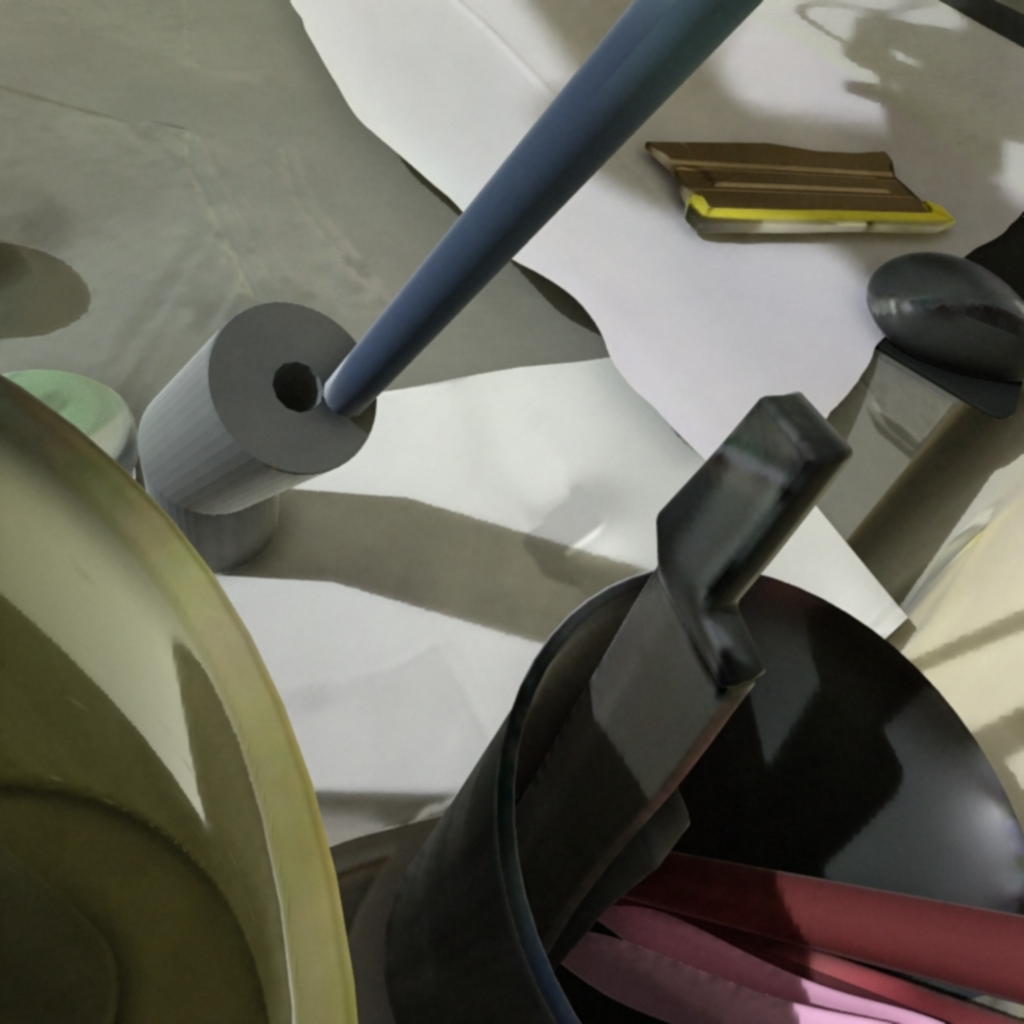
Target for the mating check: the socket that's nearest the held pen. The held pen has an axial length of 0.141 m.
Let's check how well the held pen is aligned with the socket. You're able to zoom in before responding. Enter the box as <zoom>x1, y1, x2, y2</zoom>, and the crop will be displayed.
<zoom>250, 290, 460, 500</zoom>
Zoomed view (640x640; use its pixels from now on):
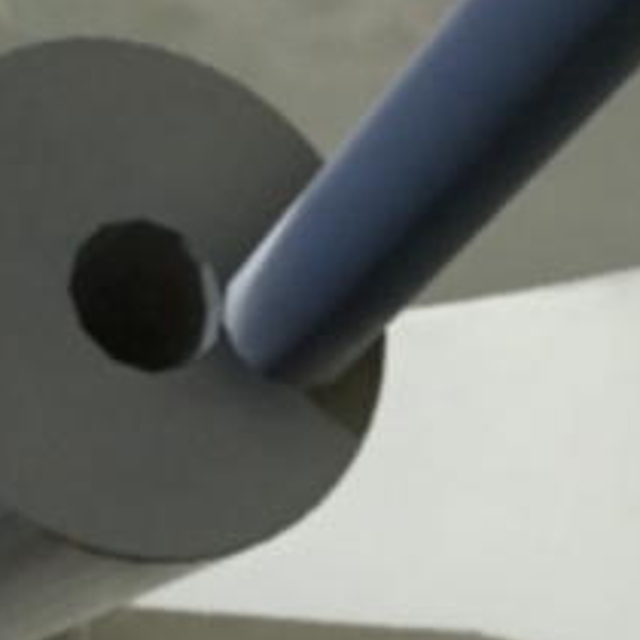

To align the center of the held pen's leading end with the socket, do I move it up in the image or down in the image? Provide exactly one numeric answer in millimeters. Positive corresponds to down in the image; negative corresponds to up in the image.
-0.9

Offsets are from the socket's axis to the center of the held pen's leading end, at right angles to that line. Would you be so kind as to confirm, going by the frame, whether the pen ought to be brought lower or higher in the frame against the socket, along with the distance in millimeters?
Higher, 0.9 mm

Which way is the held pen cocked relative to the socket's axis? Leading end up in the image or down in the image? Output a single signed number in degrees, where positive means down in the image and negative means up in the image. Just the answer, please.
7

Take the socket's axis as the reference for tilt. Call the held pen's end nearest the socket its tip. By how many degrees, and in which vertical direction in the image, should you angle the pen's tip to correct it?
7° up

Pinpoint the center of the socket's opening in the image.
[146, 295]

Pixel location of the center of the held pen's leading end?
[286, 329]

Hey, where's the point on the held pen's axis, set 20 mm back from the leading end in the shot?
[410, 189]

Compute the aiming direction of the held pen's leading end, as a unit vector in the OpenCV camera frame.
[-0.52, 0.27, 0.81]

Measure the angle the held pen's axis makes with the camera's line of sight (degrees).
31

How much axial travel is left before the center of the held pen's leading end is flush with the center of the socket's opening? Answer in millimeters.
1.6 mm

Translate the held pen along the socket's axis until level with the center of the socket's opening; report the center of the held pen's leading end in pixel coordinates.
[275, 335]
